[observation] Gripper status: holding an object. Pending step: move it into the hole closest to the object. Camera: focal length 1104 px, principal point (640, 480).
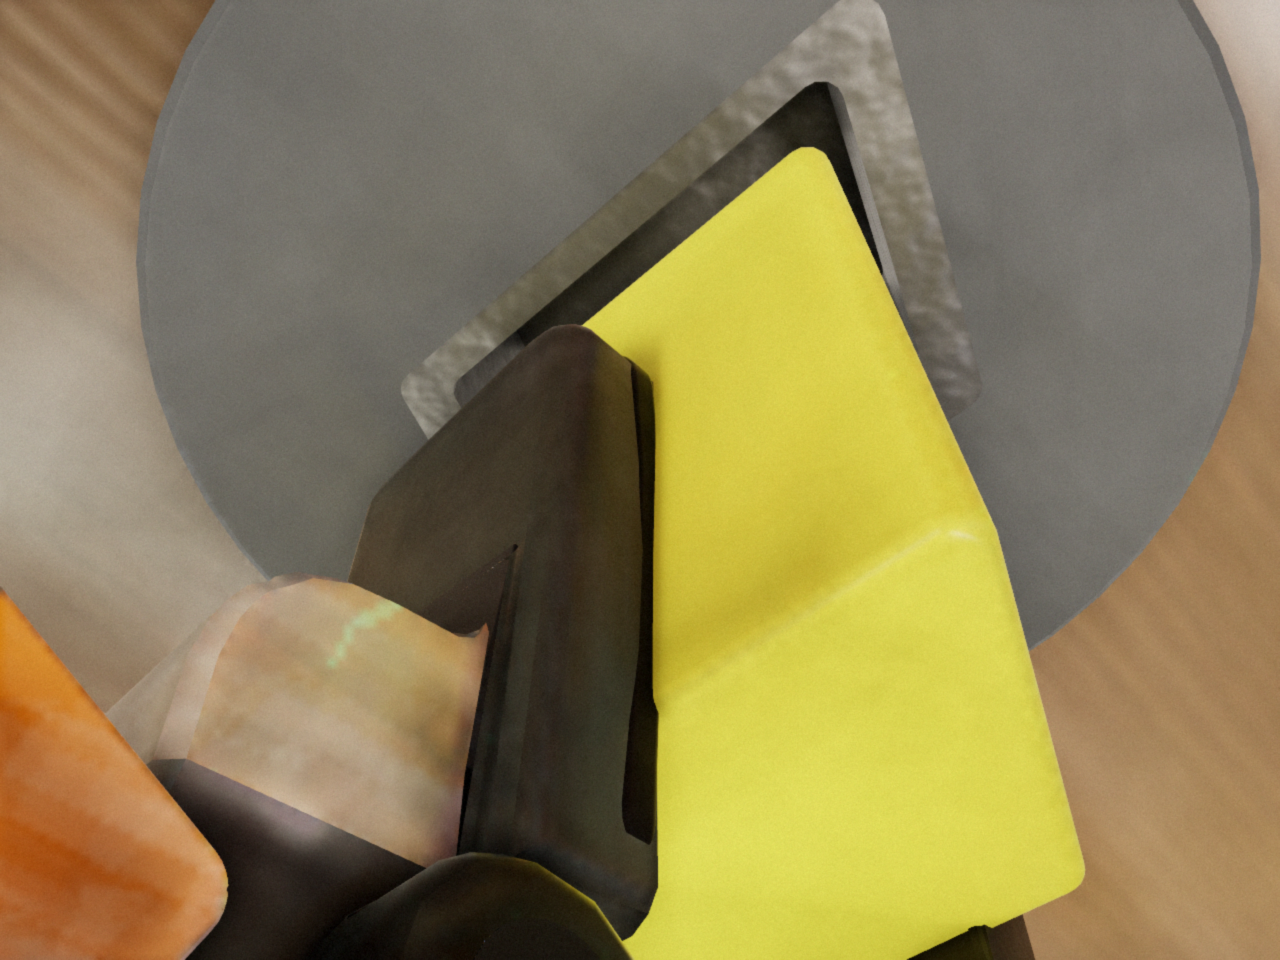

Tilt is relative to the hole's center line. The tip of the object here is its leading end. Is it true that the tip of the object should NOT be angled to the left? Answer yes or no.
yes
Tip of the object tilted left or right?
Left
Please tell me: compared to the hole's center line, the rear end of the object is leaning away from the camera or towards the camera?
away
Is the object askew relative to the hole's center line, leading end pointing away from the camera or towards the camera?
towards
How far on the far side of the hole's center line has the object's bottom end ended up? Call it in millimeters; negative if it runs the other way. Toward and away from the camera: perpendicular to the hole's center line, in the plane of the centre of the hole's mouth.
0
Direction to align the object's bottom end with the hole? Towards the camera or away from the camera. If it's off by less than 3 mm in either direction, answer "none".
none
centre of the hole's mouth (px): (690, 394)
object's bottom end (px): (669, 452)
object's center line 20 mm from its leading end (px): (686, 628)
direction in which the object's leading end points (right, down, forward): [-0.03, -0.61, 0.79]
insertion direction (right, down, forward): [0.02, -0.57, 0.82]
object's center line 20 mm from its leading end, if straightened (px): (671, 619)
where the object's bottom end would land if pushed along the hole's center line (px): (669, 399)
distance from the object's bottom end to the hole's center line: 2 mm
